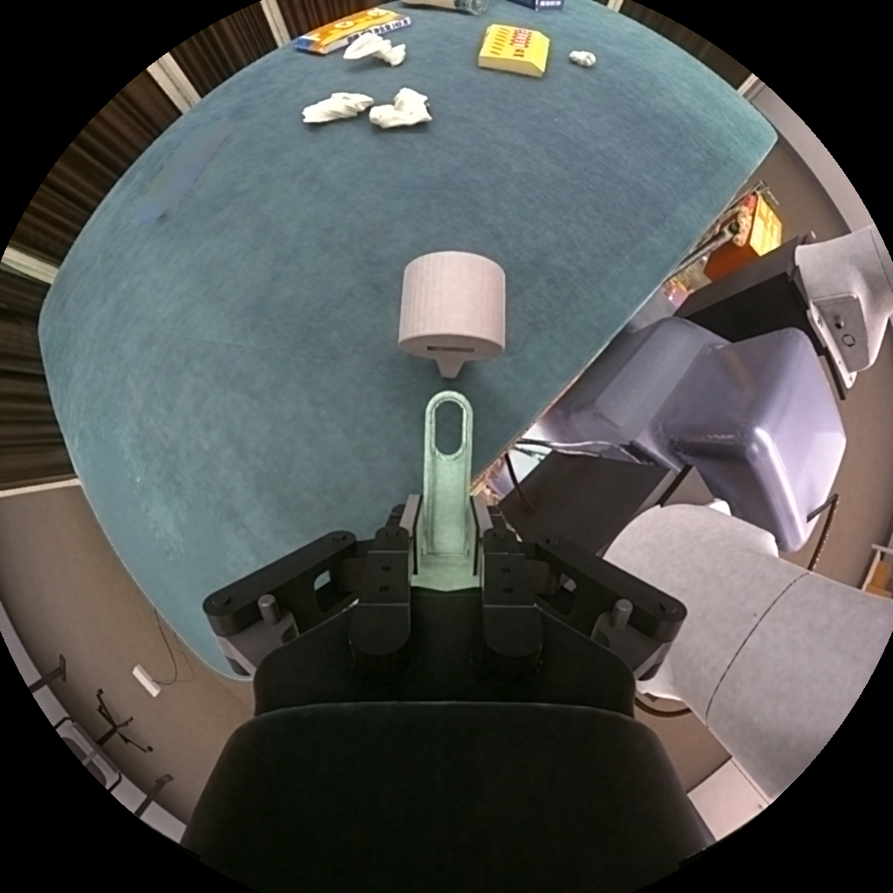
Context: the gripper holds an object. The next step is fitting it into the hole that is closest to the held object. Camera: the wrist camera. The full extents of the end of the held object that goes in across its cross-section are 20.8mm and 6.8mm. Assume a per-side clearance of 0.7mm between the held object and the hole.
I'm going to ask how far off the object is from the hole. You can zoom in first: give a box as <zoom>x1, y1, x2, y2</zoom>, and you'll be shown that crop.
<zoom>340, 300, 640, 600</zoom>
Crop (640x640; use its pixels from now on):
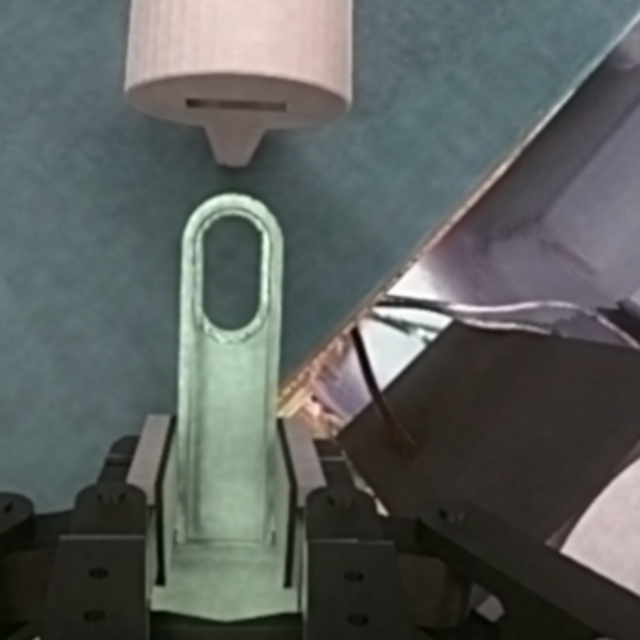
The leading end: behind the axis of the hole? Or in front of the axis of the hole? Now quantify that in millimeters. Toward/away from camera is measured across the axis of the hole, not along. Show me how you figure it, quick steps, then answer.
Leading end at x=234, y=194, hole at x=237, y=105
Gap along the axis ≈ 20.4 mm
Pushed straight in, it lands at x=238, y=98
Its miss has a component of 7.1 px toward the viewer
Scale that way ≈ 1.18 px/mm
Offset = 7.1 / 1.18 = 6.0 mm
Answer: in front, 6.0 mm
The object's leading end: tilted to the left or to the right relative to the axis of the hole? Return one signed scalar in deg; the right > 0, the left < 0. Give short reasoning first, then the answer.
Leading end at x=234, y=194
50 mm back along its center line: x=226, y=425
If it were straight, that would be at x=223, y=438
The difference has a component of 2.6 px to the right
At about 4.7 px/mm, that's 2.6 / 4.7 = 0.6 mm
Its back end leans asin(0.6 / 50) = 1° that way, so its leading end points to the left
Answer: -1
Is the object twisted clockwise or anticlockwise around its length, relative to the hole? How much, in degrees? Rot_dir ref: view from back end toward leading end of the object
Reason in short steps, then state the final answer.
Across its leading end, its midline runs from x=208, y=193 to x=259, y=195
Matched to the hole, that would run from x=208, y=193 to x=259, y=195
So it's rolled about 0°
Answer: 0 degrees
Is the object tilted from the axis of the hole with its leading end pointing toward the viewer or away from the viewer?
toward
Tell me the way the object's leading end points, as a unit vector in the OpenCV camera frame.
[0.03, -0.98, -0.22]
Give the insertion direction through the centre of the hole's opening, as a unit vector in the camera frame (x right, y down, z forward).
[0.04, -1.00, -0.04]
